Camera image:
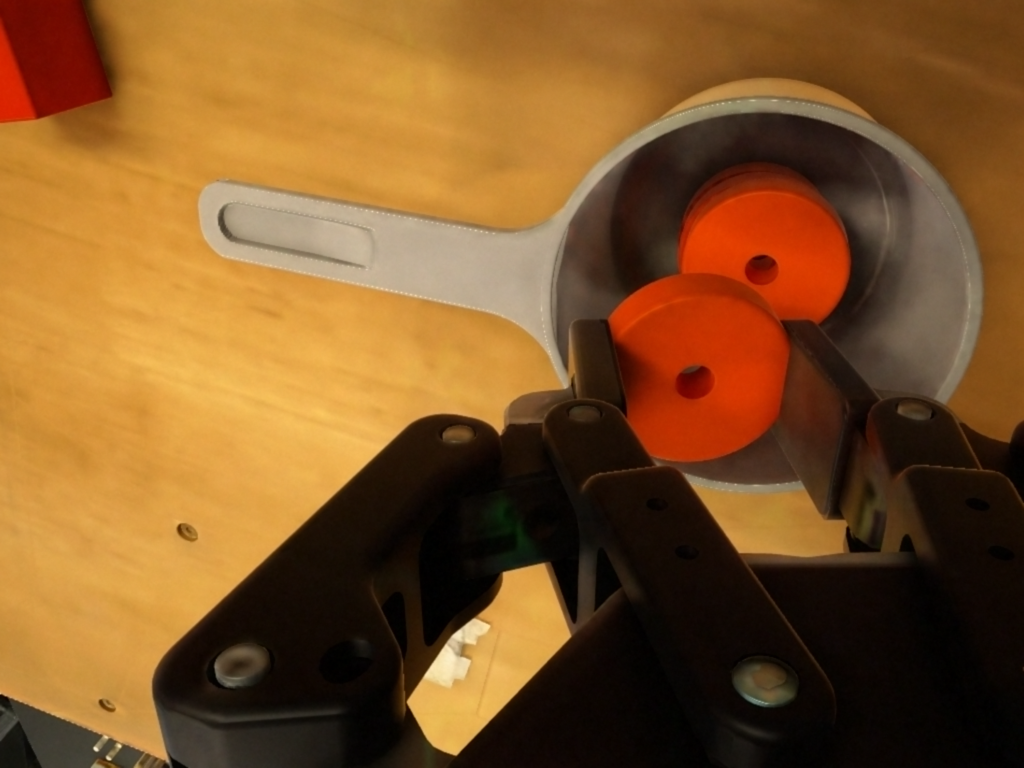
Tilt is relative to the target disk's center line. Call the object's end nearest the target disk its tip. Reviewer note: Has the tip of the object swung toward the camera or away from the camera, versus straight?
The tip has swung 2° toward the camera.
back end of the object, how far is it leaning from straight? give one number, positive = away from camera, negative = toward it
+2°
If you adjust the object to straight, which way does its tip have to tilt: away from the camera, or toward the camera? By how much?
Away from the camera, 2 degrees
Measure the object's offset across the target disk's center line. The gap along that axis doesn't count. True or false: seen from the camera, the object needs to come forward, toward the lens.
True
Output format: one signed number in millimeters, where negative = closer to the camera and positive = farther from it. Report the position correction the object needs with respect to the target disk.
-5.4
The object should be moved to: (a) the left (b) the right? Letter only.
b
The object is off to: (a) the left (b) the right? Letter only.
a
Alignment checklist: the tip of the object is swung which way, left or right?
left
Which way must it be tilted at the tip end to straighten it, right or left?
right
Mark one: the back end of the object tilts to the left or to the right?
right
